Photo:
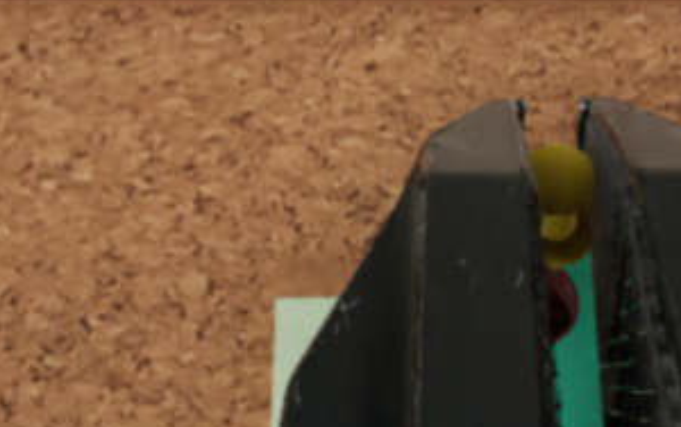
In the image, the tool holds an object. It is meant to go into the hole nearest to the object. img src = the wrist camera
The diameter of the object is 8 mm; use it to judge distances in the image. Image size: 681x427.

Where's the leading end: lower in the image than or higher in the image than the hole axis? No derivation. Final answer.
Higher

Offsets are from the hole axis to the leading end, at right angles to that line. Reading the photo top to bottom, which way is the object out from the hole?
Toward the top

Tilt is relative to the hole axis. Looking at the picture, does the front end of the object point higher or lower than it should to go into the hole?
lower

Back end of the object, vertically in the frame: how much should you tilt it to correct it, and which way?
10°, down

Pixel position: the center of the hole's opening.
(535, 302)

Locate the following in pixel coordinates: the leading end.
(554, 270)

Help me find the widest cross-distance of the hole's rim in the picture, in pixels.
80

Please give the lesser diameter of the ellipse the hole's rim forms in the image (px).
78

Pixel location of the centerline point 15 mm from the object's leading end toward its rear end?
(556, 214)

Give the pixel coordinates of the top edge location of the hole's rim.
(534, 263)

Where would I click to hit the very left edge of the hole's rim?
(496, 303)

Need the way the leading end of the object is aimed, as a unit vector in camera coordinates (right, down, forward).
[0.04, 0.56, 0.83]

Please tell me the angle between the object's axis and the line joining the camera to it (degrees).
20

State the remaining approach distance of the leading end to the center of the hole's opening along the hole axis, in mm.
Can't tell exactly when looking along the axis: roughly 3 to 17 mm. A look from the side would help.

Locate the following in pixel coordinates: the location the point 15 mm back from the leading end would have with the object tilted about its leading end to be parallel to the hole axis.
(555, 240)

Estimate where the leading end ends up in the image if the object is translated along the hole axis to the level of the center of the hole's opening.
(553, 279)
